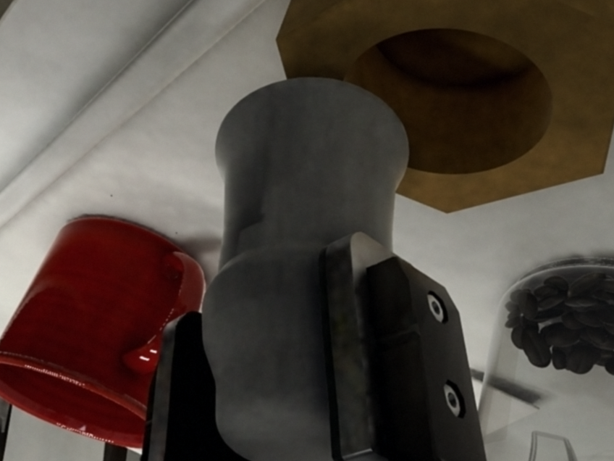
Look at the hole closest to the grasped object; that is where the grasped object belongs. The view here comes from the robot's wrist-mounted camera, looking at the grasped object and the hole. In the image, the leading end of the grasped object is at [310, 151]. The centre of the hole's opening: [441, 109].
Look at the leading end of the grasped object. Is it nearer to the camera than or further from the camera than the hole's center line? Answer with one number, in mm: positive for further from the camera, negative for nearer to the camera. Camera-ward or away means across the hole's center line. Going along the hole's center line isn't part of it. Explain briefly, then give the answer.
Leading end at [310, 151], hole at [441, 109]
Gap along the axis ≈ 14.7 mm
Pushed straight in, it lands at [324, 106]
Its miss has a component of 21.4 px further from the camera
Scale that way ≈ 2.96 px/mm
Offset = 21.4 / 2.96 = 7.2 mm
=> 7.2
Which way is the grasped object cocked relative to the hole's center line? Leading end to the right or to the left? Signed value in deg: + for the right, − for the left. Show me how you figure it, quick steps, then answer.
Leading end at [310, 151]
50 mm back along its center line: [302, 338]
If it were straight, that would be at [250, 345]
The difference has a component of 49.9 px to the right
At about 5.25 px/mm, that's 49.9 / 5.25 = 9.5 mm
Its back end leans asin(9.5 / 50) = 11° that way, so its leading end points to the left
=> -11
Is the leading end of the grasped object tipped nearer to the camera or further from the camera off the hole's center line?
further
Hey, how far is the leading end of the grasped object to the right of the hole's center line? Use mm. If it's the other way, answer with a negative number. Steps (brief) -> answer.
Leading end at [310, 151], hole at [441, 109]
Gap along the axis ≈ 14.7 mm
Pushed straight in, it lands at [324, 106]
Its miss has a component of 114.1 px to the left
Scale that way ≈ 4.3 px/mm
Offset = 114.1 / 4.3 = 26.5 mm
=> -26.5
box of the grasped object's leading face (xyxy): [216, 75, 408, 214]
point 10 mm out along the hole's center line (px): [435, 142]
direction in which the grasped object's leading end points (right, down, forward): [0.10, -0.76, 0.64]
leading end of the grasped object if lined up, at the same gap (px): [432, 158]
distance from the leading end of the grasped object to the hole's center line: 27.5 mm
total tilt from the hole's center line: 13°
